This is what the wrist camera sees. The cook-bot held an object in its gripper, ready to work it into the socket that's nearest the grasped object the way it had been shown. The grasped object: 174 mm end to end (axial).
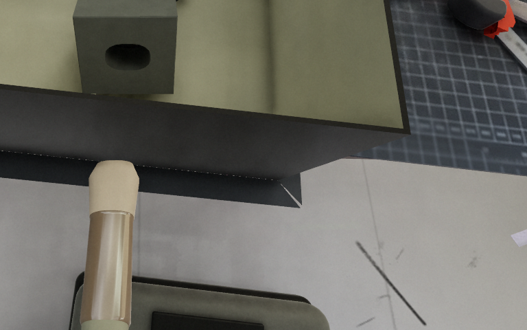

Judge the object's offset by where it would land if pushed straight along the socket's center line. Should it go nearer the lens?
No

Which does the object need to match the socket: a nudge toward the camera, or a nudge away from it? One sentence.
It needs a nudge away from the camera.

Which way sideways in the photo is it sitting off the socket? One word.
left

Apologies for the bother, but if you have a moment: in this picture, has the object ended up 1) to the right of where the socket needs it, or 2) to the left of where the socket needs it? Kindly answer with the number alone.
2
